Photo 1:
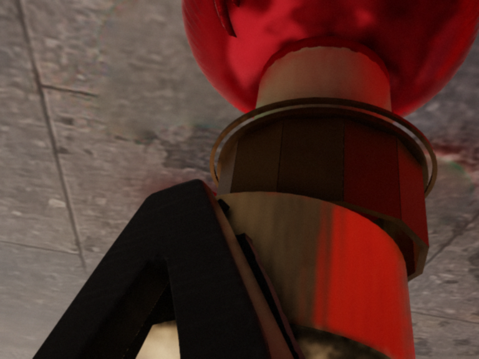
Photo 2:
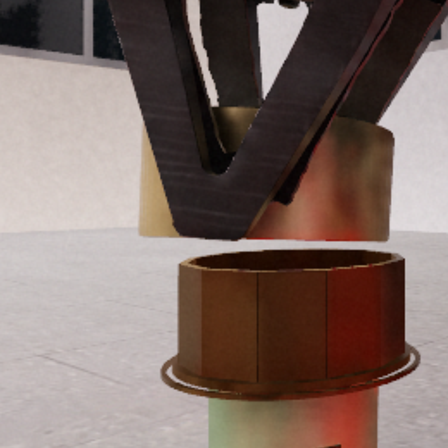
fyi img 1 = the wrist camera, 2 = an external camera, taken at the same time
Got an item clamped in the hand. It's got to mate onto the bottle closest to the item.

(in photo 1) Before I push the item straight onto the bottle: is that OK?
Not yet. Tilt the item's back end 5.0° farther from the camera, pivoting on its leading end. Move the item 7.3 mm right and 0.9 mm farther from the camera. Then slide it straight on.
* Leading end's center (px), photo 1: [276, 267]
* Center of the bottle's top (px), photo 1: [315, 257]
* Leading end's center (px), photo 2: [268, 239]
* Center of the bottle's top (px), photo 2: [295, 257]
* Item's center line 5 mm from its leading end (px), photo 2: [270, 214]
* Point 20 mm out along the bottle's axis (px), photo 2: [295, 153]
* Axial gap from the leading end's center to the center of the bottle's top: 3.2 mm
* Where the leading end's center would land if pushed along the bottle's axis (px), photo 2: [268, 255]
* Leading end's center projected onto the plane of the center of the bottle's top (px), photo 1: [277, 252]
